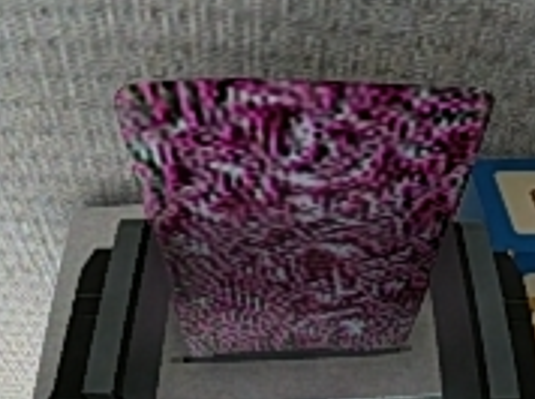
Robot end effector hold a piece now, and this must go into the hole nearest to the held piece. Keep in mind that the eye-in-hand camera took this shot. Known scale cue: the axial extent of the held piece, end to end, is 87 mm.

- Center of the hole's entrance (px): (291, 354)
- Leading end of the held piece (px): (298, 351)
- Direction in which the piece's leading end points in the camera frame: [0.08, 0.55, 0.83]
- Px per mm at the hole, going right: 3.7
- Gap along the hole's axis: 2.0 mm
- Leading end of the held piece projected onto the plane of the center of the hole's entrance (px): (298, 354)
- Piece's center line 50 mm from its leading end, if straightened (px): (302, 223)
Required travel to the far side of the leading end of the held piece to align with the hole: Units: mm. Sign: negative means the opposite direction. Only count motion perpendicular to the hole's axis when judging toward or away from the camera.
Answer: +0.1
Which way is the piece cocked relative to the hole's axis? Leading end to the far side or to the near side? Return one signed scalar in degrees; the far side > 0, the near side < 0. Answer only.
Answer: +4.0
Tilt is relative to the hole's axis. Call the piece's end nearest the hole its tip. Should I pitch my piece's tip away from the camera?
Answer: No.
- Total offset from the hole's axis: 1.8 mm
